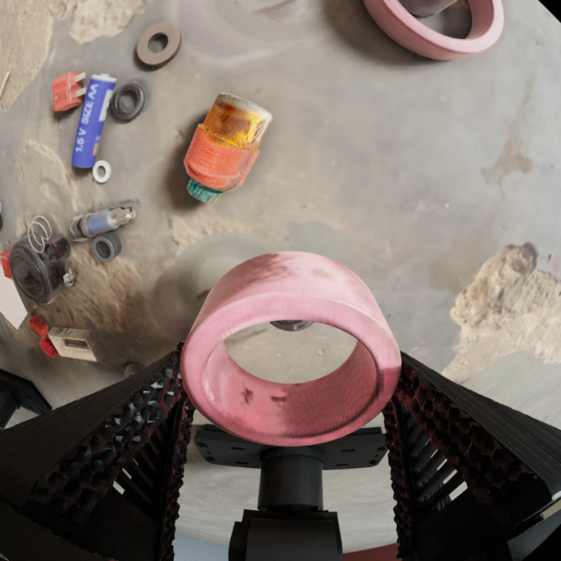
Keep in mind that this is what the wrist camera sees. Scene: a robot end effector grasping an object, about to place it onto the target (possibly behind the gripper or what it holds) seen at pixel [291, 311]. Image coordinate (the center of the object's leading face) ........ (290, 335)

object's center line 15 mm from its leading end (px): (290, 361)
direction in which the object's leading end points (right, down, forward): [0.03, -0.44, 0.90]
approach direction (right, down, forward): [0.05, -0.51, 0.86]
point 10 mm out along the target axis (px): (291, 324)
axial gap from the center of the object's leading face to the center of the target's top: 29.7 mm
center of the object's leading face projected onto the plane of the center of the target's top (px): (291, 293)
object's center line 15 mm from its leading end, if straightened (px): (289, 364)
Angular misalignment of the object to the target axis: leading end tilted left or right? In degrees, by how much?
1° left
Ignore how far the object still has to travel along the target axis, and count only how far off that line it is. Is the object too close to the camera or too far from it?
Too close
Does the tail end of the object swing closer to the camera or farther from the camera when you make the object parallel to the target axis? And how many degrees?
4° farther
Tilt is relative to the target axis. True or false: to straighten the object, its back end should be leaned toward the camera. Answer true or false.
false
